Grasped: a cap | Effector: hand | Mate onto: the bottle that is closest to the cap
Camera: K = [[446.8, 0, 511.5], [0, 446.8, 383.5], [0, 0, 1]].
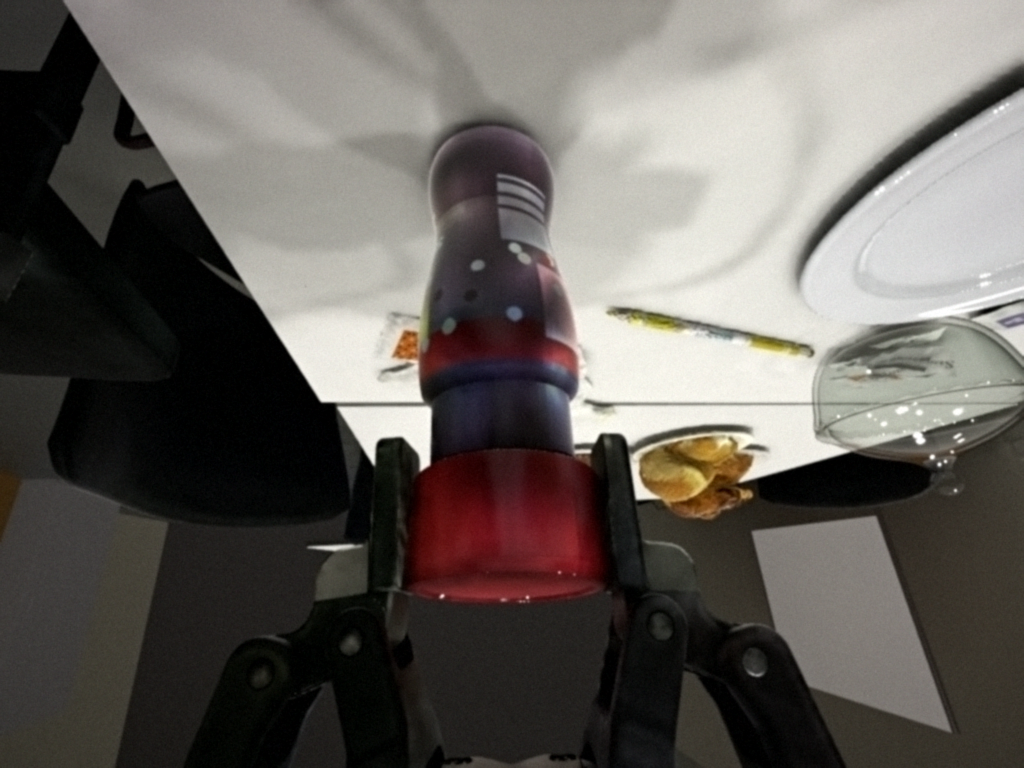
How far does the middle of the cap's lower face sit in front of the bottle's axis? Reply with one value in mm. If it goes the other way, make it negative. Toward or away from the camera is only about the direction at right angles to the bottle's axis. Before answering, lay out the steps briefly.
Leading end at [506, 485], bottle at [503, 465]
Gap along the axis ≈ 5.7 mm
Pushed straight on, it lands at [505, 465]
Its miss has a component of 0.3 px toward the viewer
Scale that way ≈ 0.71 px/mm
Offset = 0.3 / 0.71 = 0.4 mm
=> 0.4
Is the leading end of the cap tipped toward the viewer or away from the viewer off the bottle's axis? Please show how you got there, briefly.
If it were straight, the cap would be seen about 81° from end-on
It's seen about 70° from end-on
Its rear end leans 81 - 70 = 11° toward the viewer, so its leading end points away from the viewer
=> away
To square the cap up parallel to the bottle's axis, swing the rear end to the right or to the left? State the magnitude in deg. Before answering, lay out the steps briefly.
Leading end at [506, 485]
20 mm back along its center line: [506, 560]
If it were straight, that would be at [510, 561]
The difference has a component of 3.8 px to the left
At about 3.8 px/mm, that's 3.8 / 3.8 = 1.0 mm
Its rear end leans asin(1.0 / 20) = 3° that way, so its leading end points to the right
=> 3 degrees right
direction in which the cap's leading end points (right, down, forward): [-0.01, -0.84, 0.54]
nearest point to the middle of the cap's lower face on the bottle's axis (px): [504, 485]
